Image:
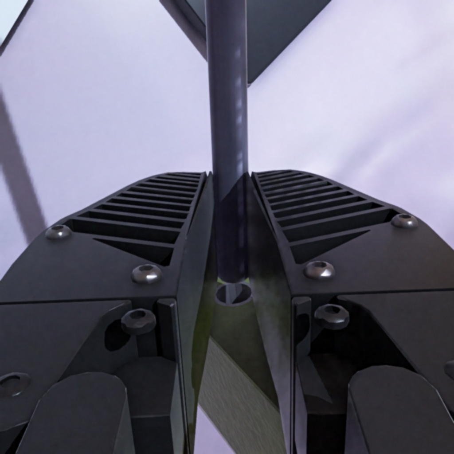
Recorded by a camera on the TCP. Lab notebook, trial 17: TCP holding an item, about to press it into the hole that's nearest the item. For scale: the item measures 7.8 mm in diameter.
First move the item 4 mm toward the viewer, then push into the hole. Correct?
Not yet. That move goes the wrong way. Tilt the item's back end 5° to the left and 3° toward the viewer, pivoting on its leading end. Move the item 4 mm away from the viewer. Then push it straight in.
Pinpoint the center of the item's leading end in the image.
(233, 276)
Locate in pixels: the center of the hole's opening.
(233, 293)
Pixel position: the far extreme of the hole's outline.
(232, 283)
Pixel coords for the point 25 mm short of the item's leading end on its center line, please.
(230, 179)
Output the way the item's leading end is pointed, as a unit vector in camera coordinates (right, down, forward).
[0.03, 0.91, 0.41]
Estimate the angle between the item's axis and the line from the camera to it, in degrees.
60
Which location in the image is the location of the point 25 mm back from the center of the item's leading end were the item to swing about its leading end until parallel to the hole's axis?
(222, 181)
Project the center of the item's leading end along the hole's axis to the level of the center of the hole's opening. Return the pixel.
(236, 303)
